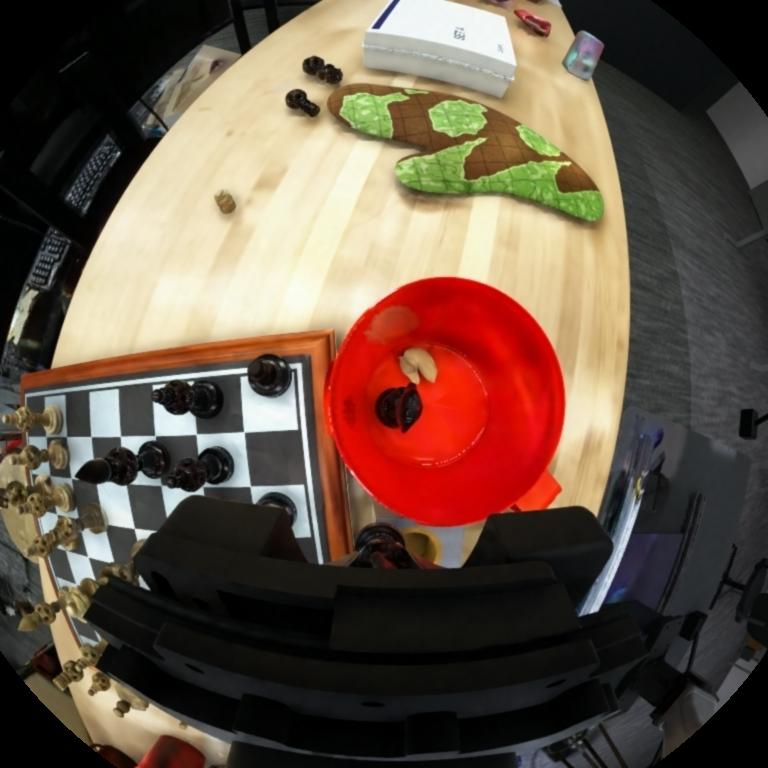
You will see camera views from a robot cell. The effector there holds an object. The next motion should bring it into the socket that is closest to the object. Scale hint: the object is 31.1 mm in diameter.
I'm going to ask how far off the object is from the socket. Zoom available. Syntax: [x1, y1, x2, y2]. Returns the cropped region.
[290, 460, 460, 630]
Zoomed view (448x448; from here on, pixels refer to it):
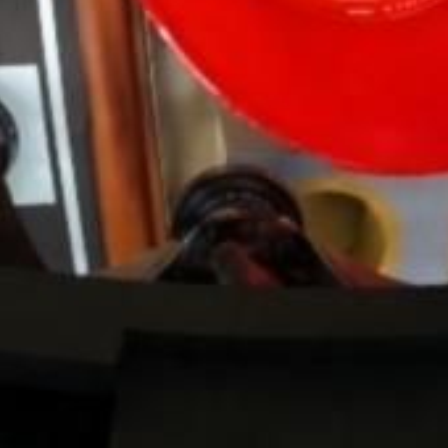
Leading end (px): (237, 227)
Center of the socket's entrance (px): (323, 249)
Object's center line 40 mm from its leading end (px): (244, 269)
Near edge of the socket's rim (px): (306, 193)
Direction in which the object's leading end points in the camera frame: [-0.05, 0.30, 0.95]
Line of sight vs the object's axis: 12 degrees
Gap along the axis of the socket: 8.9 mm
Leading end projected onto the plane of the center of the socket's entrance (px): (234, 213)

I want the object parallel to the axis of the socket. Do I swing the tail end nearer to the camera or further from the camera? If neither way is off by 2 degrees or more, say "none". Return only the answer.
Further

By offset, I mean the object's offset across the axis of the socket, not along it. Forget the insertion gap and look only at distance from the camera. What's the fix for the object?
Move it away from the camera.

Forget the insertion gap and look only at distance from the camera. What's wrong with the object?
Too close to the camera.

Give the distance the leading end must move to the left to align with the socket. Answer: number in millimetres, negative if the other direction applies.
-17.9
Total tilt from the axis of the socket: 12 degrees
